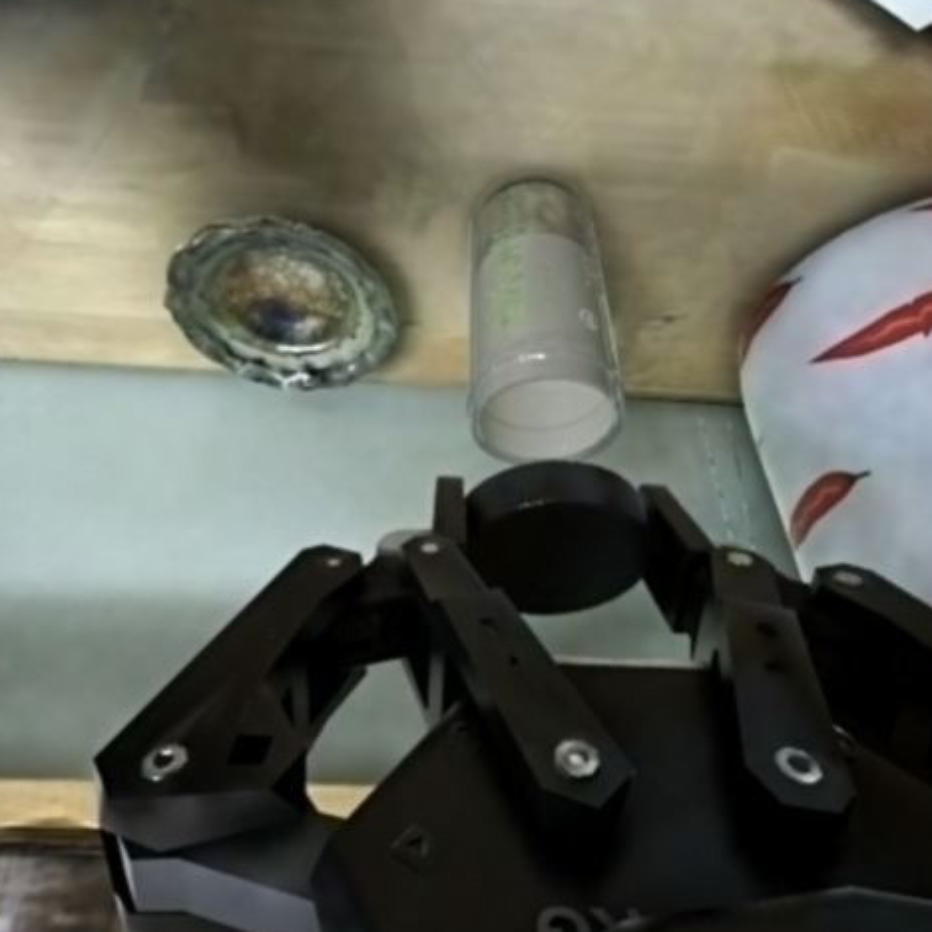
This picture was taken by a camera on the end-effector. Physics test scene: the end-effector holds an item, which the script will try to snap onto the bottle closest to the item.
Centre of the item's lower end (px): (547, 525)
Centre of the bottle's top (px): (546, 426)
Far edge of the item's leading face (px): (552, 578)
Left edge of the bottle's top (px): (470, 432)
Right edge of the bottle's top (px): (625, 419)
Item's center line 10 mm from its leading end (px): (551, 556)
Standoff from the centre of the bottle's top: 34.0 mm
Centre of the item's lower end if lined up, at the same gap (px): (555, 526)
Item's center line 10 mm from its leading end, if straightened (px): (550, 559)
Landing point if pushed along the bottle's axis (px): (539, 424)
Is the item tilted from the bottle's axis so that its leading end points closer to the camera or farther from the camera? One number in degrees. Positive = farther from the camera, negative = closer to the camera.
10
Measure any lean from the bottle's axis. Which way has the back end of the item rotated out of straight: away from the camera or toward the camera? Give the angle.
Toward the camera, 10°
